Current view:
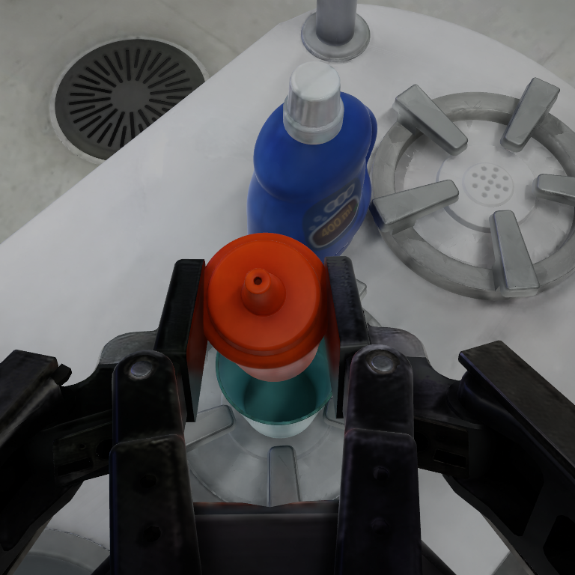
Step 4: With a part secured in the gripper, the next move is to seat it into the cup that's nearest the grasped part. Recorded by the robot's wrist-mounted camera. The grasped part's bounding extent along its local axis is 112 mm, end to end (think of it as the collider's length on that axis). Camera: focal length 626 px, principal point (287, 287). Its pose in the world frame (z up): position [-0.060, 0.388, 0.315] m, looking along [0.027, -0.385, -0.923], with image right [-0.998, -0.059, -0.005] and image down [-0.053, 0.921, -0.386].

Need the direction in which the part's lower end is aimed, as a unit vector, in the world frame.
[0.01, -0.21, -0.98]
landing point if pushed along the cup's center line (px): (274, 339)

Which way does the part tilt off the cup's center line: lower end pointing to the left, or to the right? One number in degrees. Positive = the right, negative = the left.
1

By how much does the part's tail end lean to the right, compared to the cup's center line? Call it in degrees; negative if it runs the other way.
-1

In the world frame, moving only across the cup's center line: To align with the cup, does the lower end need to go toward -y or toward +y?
+y
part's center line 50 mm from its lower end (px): (269, 318)
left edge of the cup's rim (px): (218, 366)

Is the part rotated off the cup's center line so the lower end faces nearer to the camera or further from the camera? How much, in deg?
further, 12°

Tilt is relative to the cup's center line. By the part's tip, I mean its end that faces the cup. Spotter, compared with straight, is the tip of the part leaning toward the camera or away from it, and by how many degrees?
Away from the camera, 12°
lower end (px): (274, 336)
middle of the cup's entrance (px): (278, 361)
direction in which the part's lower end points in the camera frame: [0.01, 0.19, 0.98]
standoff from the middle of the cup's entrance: 4 mm

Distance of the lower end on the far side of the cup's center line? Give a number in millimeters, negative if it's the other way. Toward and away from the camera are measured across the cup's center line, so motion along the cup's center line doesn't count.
9

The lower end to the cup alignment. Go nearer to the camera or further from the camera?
nearer

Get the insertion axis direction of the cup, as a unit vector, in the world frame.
[0.00, 0.00, -1.00]
